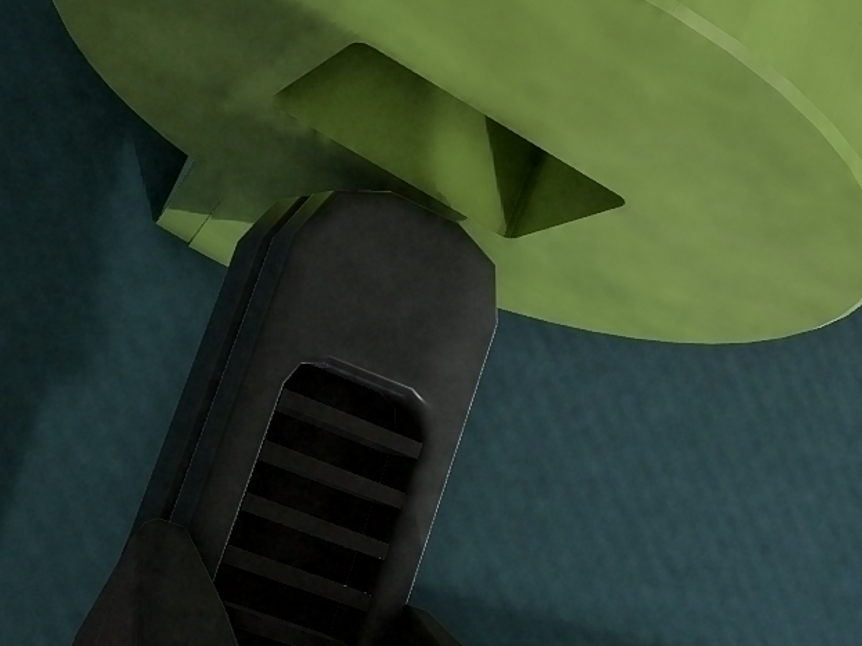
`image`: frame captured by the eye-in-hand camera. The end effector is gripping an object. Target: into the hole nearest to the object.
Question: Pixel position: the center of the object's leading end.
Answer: (390, 210)
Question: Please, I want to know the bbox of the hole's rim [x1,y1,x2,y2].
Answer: [265, 38, 631, 240]
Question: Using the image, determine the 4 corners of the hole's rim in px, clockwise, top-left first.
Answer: (265, 100), (358, 38), (631, 203), (507, 240)
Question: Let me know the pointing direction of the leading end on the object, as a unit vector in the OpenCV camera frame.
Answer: [0.33, -0.92, 0.23]
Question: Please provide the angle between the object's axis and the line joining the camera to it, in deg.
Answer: 77 degrees
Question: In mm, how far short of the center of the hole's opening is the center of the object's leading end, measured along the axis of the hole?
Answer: 2 mm
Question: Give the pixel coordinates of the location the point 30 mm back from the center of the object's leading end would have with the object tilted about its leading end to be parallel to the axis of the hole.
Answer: (259, 517)
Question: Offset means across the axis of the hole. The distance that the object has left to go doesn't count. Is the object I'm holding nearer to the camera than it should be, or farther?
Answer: It's farther than it should be.
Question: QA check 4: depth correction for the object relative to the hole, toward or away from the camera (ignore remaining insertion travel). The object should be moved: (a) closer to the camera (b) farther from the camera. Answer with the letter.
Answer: a
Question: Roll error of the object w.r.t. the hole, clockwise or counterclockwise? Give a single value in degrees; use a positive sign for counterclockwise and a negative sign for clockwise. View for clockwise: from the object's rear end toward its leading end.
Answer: -4
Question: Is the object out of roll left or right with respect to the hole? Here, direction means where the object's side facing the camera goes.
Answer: right
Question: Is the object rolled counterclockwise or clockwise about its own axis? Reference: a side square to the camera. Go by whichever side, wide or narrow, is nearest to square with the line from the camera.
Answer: clockwise
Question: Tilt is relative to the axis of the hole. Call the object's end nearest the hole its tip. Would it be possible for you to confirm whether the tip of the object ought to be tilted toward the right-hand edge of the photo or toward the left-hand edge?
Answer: It ought to be tilted toward the right-hand edge.
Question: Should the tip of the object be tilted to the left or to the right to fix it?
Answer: The tip should be tilted to the right.
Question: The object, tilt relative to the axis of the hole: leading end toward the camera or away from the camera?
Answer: toward
